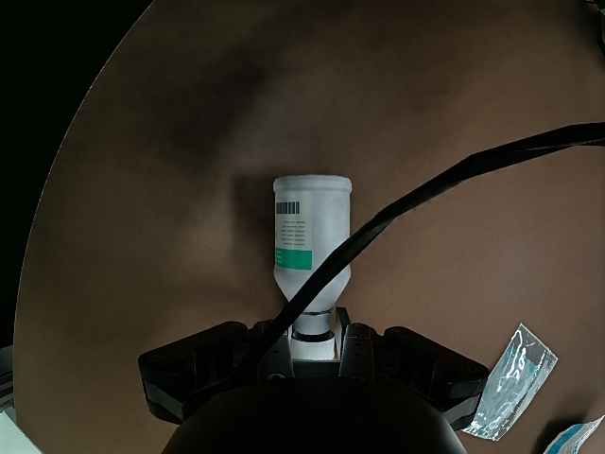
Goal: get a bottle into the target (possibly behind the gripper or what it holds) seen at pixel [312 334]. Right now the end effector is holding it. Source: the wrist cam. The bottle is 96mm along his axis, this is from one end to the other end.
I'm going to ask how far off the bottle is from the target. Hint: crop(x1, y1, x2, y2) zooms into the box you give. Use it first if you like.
crop(250, 210, 420, 380)
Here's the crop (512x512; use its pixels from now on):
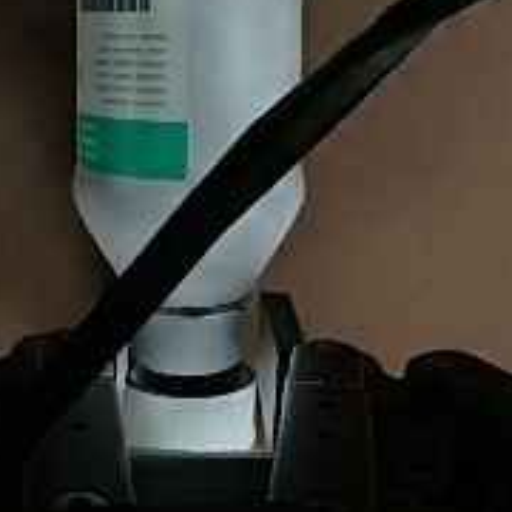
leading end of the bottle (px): (187, 355)
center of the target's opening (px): (189, 375)
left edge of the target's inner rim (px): (130, 374)
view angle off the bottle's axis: 67.5 degrees
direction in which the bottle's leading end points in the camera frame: [0.00, 1.00, 0.04]
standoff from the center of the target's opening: 5.7 mm
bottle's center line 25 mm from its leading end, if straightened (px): (187, 244)
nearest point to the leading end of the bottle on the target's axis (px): (189, 351)
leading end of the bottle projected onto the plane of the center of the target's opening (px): (187, 380)

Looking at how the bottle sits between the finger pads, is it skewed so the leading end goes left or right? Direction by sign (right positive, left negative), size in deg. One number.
2.8

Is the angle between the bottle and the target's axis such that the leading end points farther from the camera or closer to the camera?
farther

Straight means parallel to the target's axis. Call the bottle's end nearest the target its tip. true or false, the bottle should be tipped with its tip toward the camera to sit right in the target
true

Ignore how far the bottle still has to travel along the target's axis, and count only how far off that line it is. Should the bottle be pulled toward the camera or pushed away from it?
pushed

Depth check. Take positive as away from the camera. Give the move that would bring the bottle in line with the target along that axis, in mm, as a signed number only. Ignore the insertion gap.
+3.1
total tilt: 4.7 degrees
